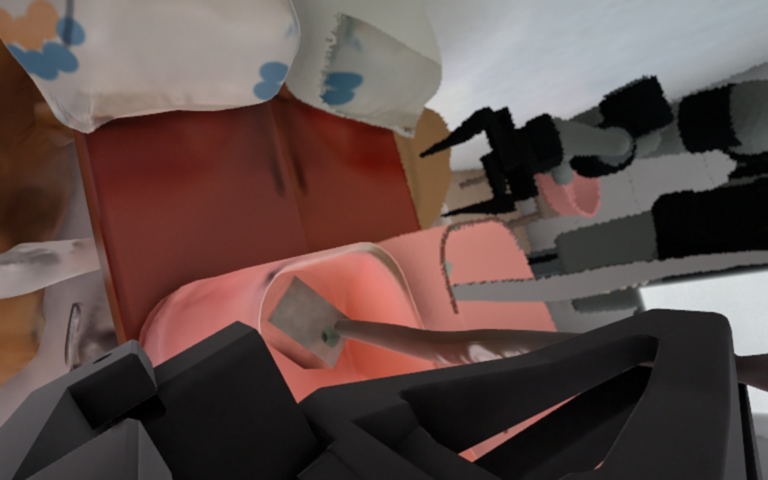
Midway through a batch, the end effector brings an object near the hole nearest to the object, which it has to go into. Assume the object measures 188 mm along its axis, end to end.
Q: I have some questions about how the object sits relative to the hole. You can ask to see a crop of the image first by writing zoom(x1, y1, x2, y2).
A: zoom(300, 270, 400, 370)
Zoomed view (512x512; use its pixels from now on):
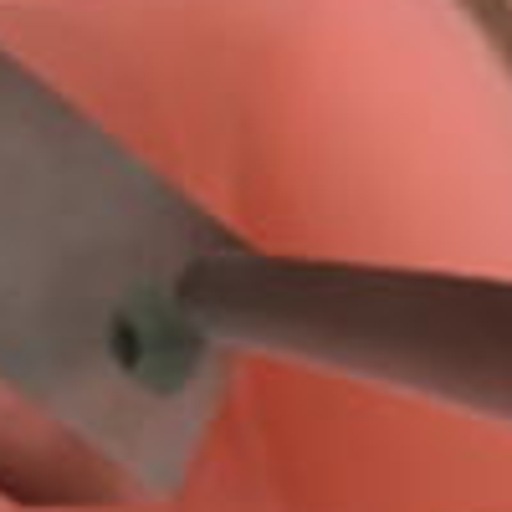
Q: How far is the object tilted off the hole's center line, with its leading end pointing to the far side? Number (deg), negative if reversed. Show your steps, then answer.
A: Leading end at (213,294)
30 mm back along its center line: (377,324)
If it were straight, that would be at (422,265)
The difference has a component of 46.8 px to the near side
At about 9.42 px/mm, that's 46.8 / 9.42 = 5.0 mm
Its back end leans asin(5.0 / 30) = 10° that way, so its leading end points to the far side
So: 10
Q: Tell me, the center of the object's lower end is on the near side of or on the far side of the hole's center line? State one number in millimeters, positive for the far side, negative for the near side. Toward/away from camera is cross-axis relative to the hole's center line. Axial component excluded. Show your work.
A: Leading end at (213,294), hole at (157,337)
Gap along the axis ≈ 6.9 mm
Pushed straight in, it lands at (171,300)
Its miss has a component of 17.7 px to the far side
Scale that way ≈ 8.92 px/mm
Offset = 17.7 / 8.92 = 2.0 mm
So: 2.0
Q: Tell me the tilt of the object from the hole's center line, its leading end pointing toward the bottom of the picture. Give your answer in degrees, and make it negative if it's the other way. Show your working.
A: Leading end at (213,294)
30 mm back along its center line: (377,324)
If it were straight, that would be at (422,265)
The difference has a component of 52.8 px toward the bottom of the picture
At about 12.48 px/mm, that's 52.8 / 12.48 = 4.2 mm
Its back end leans asin(4.2 / 30) = 8° that way, so its leading end points toward the top of the picture
So: -8
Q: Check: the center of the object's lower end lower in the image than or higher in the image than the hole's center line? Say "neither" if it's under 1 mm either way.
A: Higher
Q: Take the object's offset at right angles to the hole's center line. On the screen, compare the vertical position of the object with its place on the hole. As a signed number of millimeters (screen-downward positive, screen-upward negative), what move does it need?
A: +3.3 mm
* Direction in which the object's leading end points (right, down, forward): [-0.52, 0.09, 0.85]
